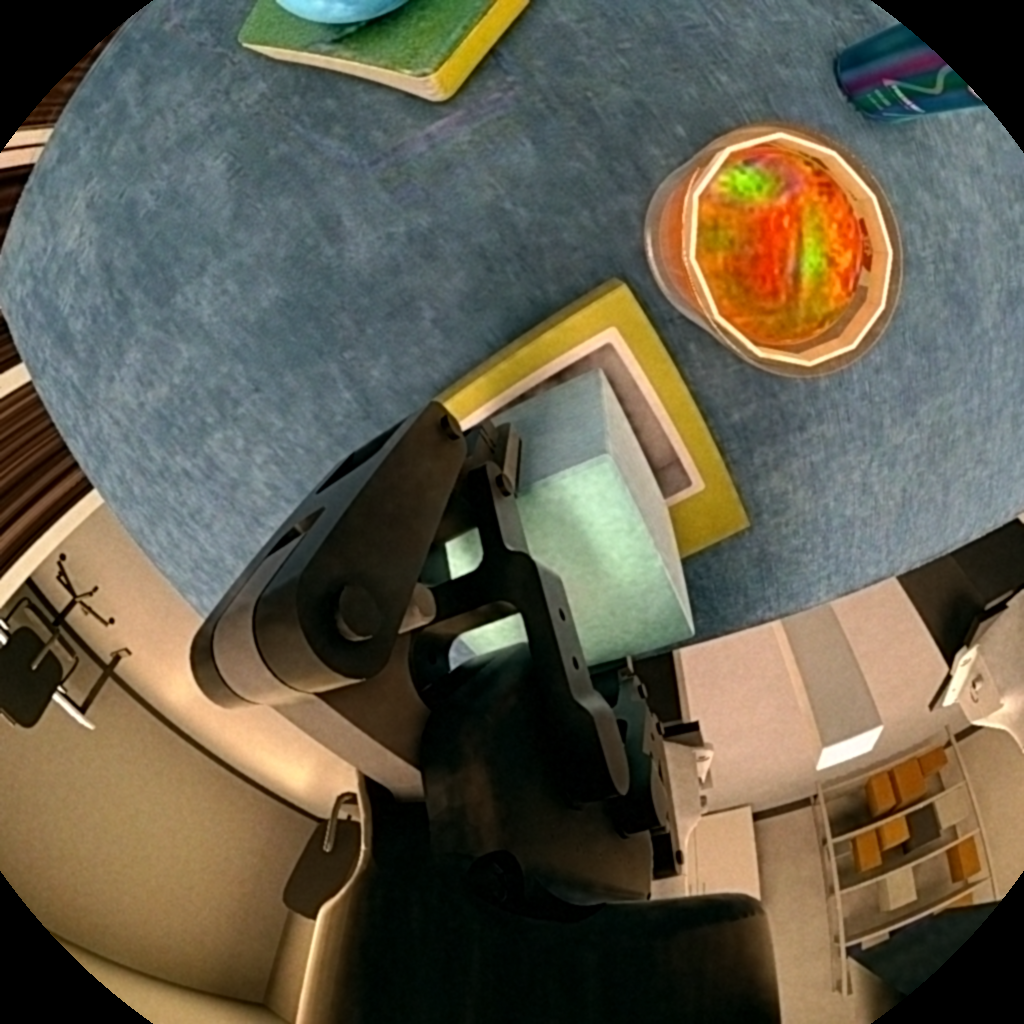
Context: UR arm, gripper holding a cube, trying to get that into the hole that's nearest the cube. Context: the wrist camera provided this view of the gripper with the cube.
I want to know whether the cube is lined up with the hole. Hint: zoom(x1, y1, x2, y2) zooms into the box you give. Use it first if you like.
zoom(340, 200, 760, 620)
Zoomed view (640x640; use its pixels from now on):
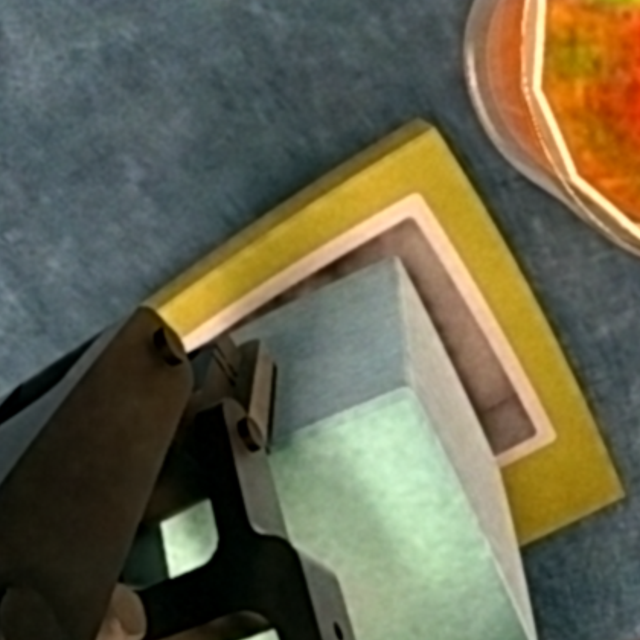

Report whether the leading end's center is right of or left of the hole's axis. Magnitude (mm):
left, 8.0 mm

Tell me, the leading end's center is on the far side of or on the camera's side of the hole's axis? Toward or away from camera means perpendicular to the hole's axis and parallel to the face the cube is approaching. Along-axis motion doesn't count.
far side

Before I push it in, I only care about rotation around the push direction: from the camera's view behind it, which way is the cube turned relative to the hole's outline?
Clockwise

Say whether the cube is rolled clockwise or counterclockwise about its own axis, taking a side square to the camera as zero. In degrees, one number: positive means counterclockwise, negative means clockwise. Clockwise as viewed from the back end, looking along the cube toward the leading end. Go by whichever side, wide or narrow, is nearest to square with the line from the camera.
31.7

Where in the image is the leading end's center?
[333, 420]

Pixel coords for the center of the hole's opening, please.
[362, 397]

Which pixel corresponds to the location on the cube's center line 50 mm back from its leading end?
[322, 540]

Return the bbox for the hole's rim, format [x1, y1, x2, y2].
[174, 211, 539, 540]

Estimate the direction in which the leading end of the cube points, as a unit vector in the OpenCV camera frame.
[0.13, -0.58, 0.81]

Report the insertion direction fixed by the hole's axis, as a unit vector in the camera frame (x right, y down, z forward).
[0.12, -0.57, 0.81]

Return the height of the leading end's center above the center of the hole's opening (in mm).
1.6 mm

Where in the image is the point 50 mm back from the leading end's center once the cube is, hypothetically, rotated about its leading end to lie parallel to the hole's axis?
[325, 539]

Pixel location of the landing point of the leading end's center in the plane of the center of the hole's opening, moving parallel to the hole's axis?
[333, 417]
